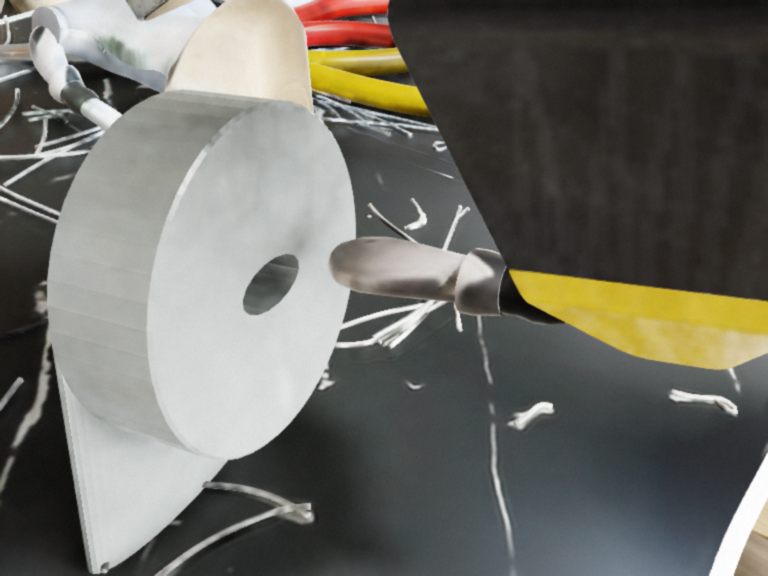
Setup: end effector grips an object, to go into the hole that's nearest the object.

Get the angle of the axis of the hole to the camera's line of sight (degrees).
59

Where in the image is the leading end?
(333, 257)

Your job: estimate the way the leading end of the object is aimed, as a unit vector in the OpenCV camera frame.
[-0.90, -0.17, 0.41]

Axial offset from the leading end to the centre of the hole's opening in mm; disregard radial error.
7.9 mm

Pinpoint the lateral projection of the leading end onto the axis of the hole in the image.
(308, 292)

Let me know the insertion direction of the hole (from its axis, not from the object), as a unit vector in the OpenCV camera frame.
[-0.89, -0.19, 0.41]

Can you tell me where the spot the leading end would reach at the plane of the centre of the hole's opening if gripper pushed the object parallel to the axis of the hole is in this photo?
(297, 250)

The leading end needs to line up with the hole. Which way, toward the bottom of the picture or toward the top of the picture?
Down

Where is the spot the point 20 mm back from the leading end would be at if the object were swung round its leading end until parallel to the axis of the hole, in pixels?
(430, 276)

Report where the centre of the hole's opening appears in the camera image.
(272, 284)

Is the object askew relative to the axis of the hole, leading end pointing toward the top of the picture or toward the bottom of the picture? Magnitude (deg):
1° down

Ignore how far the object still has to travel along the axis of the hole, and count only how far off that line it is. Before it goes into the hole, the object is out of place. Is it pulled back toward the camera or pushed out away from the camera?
Pushed out

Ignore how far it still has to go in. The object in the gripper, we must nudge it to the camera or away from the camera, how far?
To the camera, 6.6 mm.

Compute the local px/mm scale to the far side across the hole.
2.8
